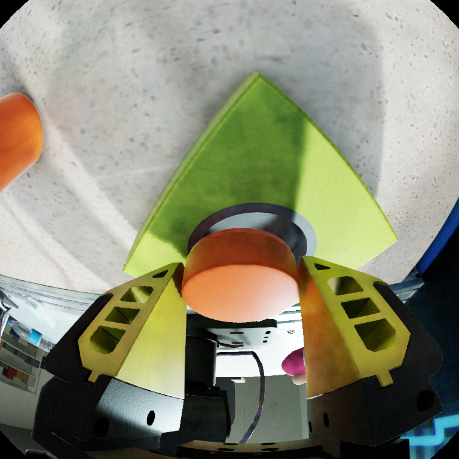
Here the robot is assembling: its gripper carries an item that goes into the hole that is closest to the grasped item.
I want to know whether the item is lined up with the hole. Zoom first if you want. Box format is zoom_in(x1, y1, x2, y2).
zoom_in(110, 140, 350, 380)
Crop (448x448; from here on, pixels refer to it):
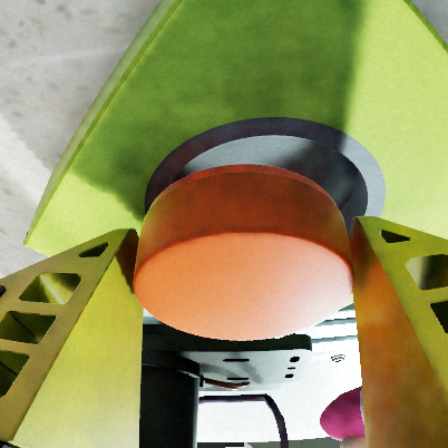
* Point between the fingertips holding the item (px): x=242, y=239
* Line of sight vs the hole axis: 50.6 degrees
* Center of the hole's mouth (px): x=266, y=216
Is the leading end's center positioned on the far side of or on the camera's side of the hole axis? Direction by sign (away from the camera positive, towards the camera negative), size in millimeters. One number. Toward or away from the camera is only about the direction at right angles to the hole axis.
3.8
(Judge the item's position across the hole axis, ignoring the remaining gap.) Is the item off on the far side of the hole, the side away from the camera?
Yes
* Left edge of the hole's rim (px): x=165, y=221
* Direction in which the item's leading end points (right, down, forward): [0.02, -0.67, 0.74]
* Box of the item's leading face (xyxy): [145, 163, 340, 286]
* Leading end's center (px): x=243, y=236
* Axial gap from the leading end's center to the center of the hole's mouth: 3.0 mm
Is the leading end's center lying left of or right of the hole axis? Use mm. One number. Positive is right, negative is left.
-6.2
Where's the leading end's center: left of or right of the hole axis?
Left
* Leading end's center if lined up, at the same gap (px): x=267, y=226
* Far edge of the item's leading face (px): x=247, y=286
